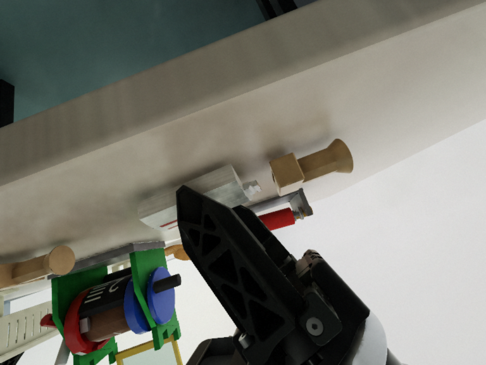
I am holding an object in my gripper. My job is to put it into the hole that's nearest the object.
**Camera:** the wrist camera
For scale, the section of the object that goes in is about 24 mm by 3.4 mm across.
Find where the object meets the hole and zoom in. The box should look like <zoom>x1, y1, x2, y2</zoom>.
<zoom>140, 100, 300, 260</zoom>
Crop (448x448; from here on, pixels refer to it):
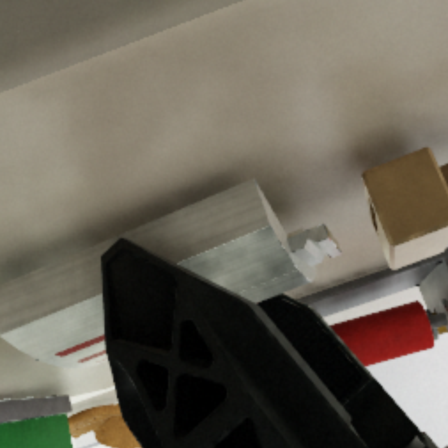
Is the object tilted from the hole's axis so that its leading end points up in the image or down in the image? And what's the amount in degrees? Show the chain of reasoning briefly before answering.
Leading end at [334, 239]
50 mm back along its center line: [142, 315]
If it were straight, that would be at [138, 311]
The difference has a component of 5.5 px down in the image
At about 4.16 px/mm, that's 5.5 / 4.16 = 1.3 mm
Its tail end leans asin(1.3 / 50) = 1° that way, so its leading end points up in the image
Answer: 1° up
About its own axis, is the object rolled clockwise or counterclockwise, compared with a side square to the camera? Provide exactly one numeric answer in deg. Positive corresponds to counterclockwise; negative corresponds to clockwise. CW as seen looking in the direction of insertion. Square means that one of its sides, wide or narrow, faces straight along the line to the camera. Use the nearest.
12
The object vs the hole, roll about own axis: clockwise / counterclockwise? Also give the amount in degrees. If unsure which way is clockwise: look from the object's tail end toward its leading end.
1° clockwise
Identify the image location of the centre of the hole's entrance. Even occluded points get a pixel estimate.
[373, 217]
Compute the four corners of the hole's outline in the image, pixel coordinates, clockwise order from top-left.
[368, 195], [374, 212], [378, 235], [372, 221]
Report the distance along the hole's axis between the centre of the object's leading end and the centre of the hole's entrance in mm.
10.2 mm
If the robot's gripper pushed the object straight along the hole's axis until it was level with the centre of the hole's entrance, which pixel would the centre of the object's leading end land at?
[376, 224]
